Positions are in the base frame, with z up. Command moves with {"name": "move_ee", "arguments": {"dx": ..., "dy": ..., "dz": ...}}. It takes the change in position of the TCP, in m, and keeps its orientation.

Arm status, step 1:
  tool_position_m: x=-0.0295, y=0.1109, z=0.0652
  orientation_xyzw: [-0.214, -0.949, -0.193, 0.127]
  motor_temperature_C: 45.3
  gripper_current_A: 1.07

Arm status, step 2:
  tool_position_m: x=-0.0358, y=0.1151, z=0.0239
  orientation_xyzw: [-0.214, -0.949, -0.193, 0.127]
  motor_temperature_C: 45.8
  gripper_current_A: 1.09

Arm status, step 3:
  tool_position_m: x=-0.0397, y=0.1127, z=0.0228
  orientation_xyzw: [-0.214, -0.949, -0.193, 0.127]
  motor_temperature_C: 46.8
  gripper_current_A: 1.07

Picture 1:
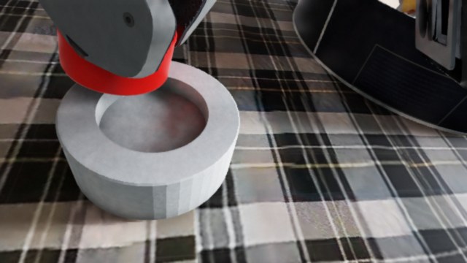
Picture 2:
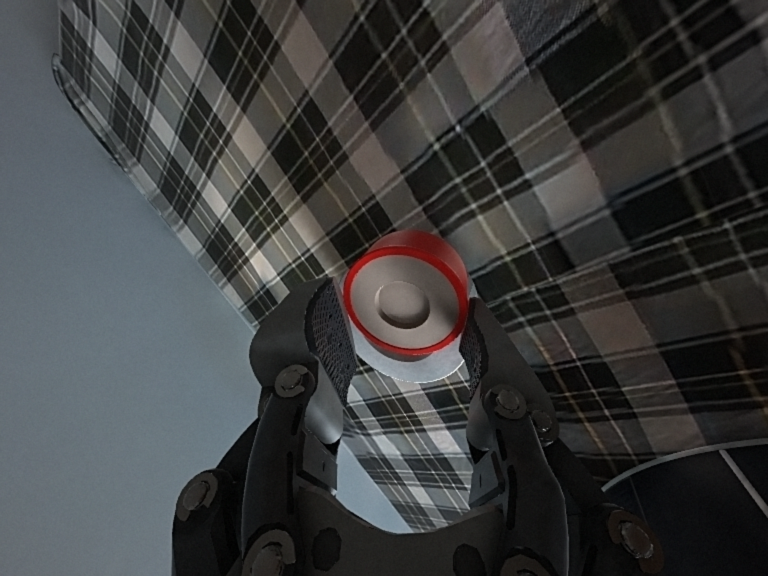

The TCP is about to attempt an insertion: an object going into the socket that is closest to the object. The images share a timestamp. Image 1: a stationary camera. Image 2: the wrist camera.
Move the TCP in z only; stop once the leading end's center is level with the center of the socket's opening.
{"name": "move_ee", "arguments": {"dx": 0.0000, "dy": 0.0000, "dz": -0.0044}}
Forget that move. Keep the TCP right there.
{"name": "move_ee", "arguments": {"dx": 0.0000, "dy": 0.0000, "dz": 0.0000}}
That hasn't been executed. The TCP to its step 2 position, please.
{"name": "move_ee", "arguments": {"dx": 0.0039, "dy": 0.0024, "dz": 0.0011}}
